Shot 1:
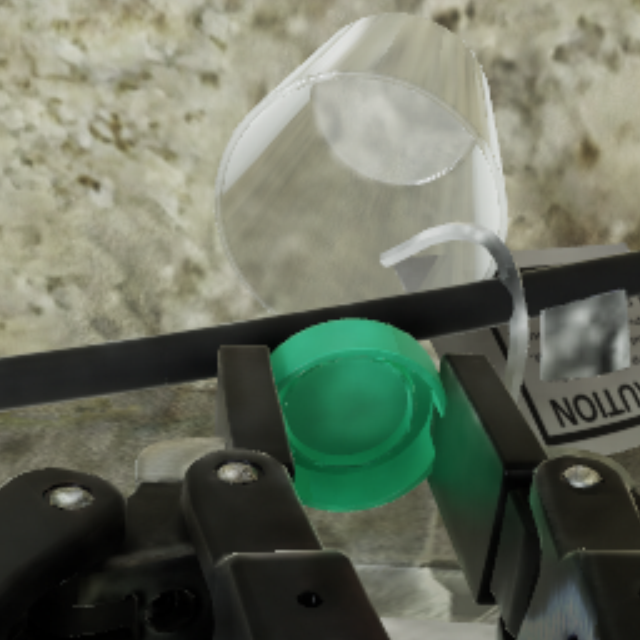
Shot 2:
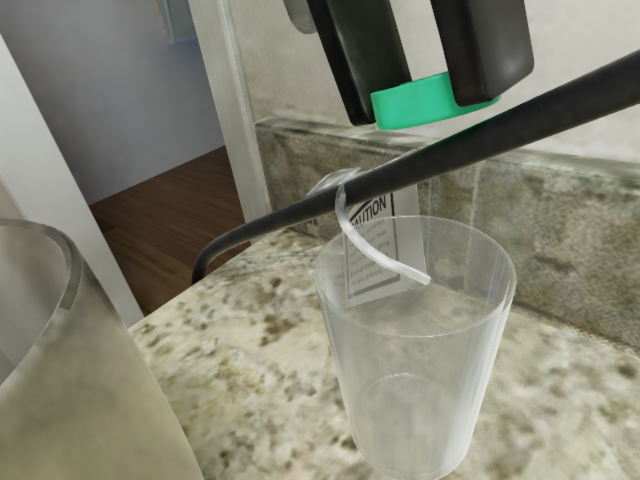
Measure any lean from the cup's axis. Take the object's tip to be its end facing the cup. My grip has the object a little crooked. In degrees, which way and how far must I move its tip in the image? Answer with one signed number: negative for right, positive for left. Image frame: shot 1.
-16°
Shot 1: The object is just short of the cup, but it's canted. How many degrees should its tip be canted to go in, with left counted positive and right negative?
-16°
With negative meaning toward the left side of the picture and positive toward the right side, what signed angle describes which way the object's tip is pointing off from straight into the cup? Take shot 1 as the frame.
-16°
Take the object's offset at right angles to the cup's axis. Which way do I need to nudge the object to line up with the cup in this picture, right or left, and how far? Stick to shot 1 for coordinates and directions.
Left, 7.2 mm
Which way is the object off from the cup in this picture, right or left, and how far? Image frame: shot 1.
Right, 7.2 mm
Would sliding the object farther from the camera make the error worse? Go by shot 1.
Yes
